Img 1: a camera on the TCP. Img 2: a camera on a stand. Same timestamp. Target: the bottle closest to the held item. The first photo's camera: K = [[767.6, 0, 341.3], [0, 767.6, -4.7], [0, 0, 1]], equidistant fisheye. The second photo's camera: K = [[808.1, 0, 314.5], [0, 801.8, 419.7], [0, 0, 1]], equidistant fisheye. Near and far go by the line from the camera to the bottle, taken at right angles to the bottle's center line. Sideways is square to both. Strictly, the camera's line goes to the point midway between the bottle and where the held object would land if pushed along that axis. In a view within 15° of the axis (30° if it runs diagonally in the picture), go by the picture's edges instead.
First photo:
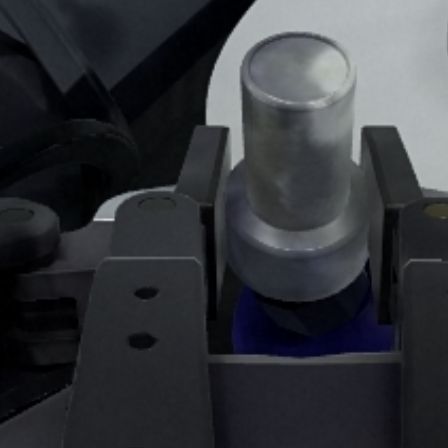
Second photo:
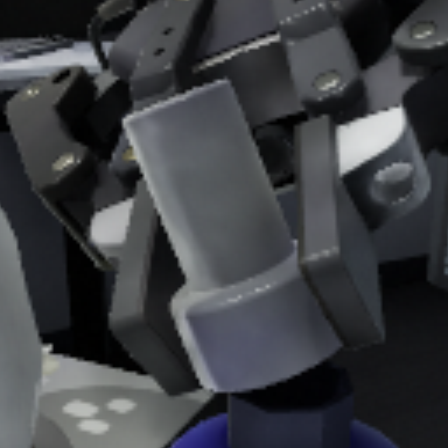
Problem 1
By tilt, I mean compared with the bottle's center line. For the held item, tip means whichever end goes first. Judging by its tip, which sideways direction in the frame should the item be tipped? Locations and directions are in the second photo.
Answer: Left
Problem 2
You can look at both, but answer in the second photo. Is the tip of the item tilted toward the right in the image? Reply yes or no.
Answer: yes
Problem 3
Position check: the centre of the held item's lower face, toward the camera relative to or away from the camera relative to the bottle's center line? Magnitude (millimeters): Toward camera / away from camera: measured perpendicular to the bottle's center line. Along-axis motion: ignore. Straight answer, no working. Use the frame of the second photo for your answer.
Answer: 0.1 mm toward
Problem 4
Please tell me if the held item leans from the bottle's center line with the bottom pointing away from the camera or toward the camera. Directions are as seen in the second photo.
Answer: Toward
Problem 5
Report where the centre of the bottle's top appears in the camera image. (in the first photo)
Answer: (297, 261)
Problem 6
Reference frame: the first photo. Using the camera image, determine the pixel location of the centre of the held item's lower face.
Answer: (297, 241)
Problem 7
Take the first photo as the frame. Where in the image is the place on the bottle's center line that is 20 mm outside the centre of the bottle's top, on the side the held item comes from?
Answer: (256, 205)
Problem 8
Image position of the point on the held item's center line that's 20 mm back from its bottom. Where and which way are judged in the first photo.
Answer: (297, 176)
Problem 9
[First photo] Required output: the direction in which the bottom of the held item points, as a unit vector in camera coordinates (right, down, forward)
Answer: [-0.05, 0.81, 0.59]
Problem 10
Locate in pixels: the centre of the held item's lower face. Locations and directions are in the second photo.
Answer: (276, 350)
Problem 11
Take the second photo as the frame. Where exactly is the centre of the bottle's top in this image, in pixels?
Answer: (289, 380)
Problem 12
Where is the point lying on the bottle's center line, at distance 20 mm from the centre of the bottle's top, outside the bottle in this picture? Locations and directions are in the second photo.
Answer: (293, 275)
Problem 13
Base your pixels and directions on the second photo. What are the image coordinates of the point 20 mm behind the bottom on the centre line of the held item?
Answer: (234, 245)
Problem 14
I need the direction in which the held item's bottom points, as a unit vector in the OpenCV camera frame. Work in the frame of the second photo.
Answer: [0.33, 0.84, 0.44]
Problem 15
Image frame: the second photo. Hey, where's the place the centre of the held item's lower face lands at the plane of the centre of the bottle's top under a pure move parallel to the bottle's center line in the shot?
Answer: (275, 380)
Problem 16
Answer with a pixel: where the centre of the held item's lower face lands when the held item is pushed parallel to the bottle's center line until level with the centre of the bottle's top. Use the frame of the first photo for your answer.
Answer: (308, 257)
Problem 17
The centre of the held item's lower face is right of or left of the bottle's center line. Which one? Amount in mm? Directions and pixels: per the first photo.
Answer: 2.4 mm right
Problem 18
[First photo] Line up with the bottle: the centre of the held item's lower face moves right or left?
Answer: Left
